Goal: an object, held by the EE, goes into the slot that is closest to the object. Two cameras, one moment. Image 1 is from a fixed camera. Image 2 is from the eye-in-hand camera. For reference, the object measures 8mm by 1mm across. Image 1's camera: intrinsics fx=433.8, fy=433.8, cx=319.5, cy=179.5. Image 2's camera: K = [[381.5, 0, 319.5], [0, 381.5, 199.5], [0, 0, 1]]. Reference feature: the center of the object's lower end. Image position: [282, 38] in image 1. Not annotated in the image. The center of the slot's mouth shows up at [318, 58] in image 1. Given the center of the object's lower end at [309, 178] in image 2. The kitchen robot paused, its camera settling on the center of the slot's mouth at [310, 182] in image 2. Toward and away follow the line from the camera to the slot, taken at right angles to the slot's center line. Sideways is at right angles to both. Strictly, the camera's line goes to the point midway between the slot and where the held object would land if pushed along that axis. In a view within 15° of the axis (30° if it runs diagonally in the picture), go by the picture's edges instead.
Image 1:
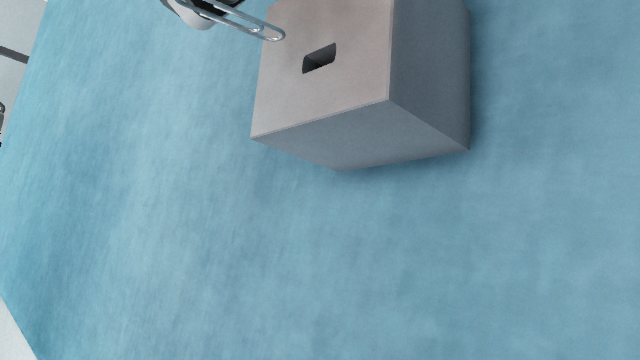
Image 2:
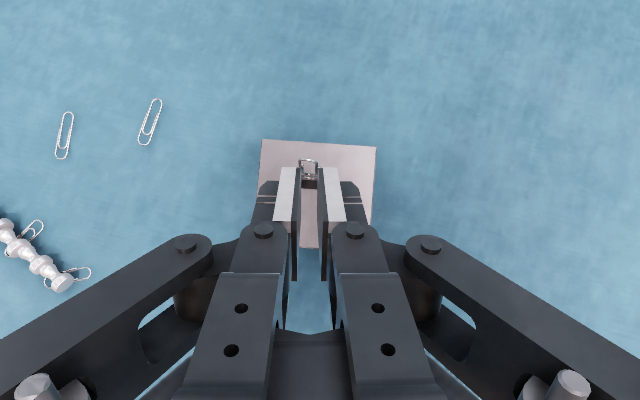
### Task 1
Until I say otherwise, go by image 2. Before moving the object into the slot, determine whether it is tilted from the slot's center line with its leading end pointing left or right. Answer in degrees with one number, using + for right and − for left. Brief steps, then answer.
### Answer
Leading end at [309, 178]
20 mm back along its center line: [309, 165]
If it were straight, that would be at [303, 171]
The difference has a component of 5.3 px right
At about 2.81 px/mm, that's 5.3 / 2.81 = 1.9 mm
Its tail end leans asin(1.9 / 20) = 5° that way, so its leading end points left
So: -5
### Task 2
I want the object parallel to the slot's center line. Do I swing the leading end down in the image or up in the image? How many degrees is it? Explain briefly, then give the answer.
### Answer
Leading end at [309, 178]
20 mm back along its center line: [309, 165]
If it were straight, that would be at [303, 171]
The difference has a component of 5.3 px up in the image
At about 2.81 px/mm, that's 5.3 / 2.81 = 1.9 mm
Its tail end leans asin(1.9 / 20) = 5° that way, so its leading end points down in the image
So: up, 5 degrees
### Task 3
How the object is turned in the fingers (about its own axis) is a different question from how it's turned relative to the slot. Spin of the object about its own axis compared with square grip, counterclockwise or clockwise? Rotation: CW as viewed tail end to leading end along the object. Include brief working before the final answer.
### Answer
Across its leading end, its midline runs from [301, 176] to [316, 179]
Square in the fingers, that would run from [301, 178] to [316, 178]
So it's rolled about 10° clockwise
So: clockwise
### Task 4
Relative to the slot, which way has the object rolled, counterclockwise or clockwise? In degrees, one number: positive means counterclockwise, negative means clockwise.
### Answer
-6
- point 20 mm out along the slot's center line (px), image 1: [261, 23]
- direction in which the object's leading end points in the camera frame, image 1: [0.75, 0.13, 0.64]
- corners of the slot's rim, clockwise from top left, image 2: [296, 174], [325, 176], [324, 190], [295, 187]
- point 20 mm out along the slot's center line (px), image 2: [306, 176]
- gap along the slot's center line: 12.7 mm
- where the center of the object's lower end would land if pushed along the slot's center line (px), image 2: [311, 181]
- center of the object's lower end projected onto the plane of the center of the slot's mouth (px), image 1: [317, 60]
